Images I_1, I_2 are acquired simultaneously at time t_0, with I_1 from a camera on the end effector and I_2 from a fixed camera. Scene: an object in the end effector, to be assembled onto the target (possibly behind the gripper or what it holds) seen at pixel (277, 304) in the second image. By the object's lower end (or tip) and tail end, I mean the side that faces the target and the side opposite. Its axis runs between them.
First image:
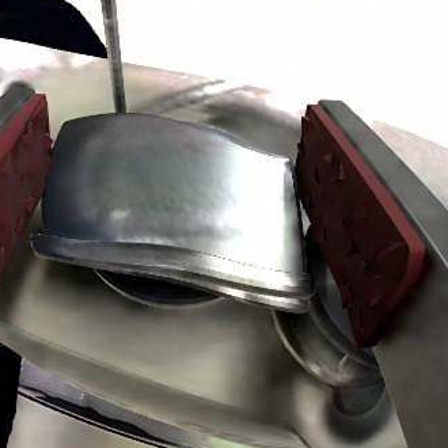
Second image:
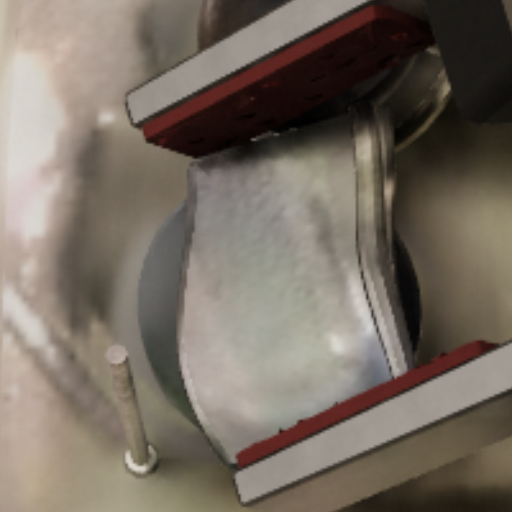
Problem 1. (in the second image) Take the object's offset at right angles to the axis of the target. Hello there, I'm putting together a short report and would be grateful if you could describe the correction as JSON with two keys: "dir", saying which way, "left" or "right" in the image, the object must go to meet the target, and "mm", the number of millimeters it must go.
{"dir": "left", "mm": 1.8}
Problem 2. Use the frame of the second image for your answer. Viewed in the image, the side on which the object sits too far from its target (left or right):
Right
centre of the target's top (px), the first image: [178, 202]
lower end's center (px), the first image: [177, 201]
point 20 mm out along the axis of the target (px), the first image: [181, 149]
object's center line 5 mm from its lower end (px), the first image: [177, 189]
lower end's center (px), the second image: [289, 291]
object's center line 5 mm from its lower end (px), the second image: [289, 280]
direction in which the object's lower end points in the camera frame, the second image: [0.06, 0.32, 0.95]
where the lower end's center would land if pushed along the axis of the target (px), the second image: [291, 302]
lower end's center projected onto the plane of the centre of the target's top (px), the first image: [176, 210]
